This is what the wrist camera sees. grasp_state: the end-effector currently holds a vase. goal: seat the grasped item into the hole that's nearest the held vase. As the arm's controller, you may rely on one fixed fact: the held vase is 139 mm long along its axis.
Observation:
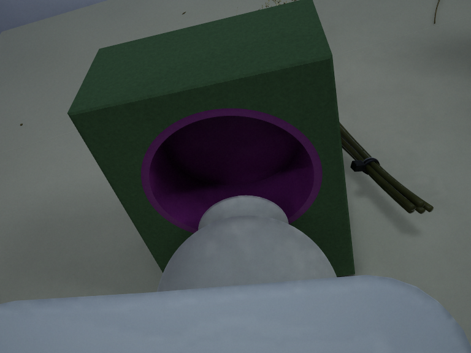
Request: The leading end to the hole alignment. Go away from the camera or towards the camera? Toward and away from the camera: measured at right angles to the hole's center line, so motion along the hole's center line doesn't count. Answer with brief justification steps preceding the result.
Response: Leading end at [243, 230], hole at [231, 182]
Gap along the axis ≈ 5.0 mm
Pushed straight in, it lands at [243, 222]
Its miss has a component of 40.0 px away from the camera
Scale that way ≈ 1.42 px/mm
Offset = 40.0 / 1.42 = 28.2 mm
Answer: towards
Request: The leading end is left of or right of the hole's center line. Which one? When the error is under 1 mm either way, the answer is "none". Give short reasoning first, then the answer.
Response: Leading end at [243, 230], hole at [231, 182]
Gap along the axis ≈ 5.0 mm
Pushed straight in, it lands at [243, 222]
Its miss has a component of 11.2 px right
Scale that way ≈ 2.02 px/mm
Offset = 11.2 / 2.02 = 5.5 mm
Answer: right
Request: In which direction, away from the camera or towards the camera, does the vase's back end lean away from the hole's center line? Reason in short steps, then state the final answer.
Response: Leading end at [243, 230]
30 mm back along its center line: [246, 275]
If it were straight, that would be at [244, 280]
The difference has a component of 4.1 px towards the camera
At about 1.29 px/mm, that's 4.1 / 1.29 = 3.2 mm
Its back end leans asin(3.2 / 30) = 6° that way, so its leading end points away from the camera
Answer: towards
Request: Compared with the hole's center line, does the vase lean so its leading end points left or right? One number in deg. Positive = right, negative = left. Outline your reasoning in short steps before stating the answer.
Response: Leading end at [243, 230]
30 mm back along its center line: [246, 275]
If it were straight, that would be at [244, 280]
The difference has a component of 1.4 px right
At about 2.2 px/mm, that's 1.4 / 2.2 = 0.6 mm
Its back end leans asin(0.6 / 30) = 1° that way, so its leading end points left
Answer: -1
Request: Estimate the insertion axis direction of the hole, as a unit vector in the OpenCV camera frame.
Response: [0.00, -0.67, 0.74]
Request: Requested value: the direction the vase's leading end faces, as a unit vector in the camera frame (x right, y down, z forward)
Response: [-0.03, -0.59, 0.81]
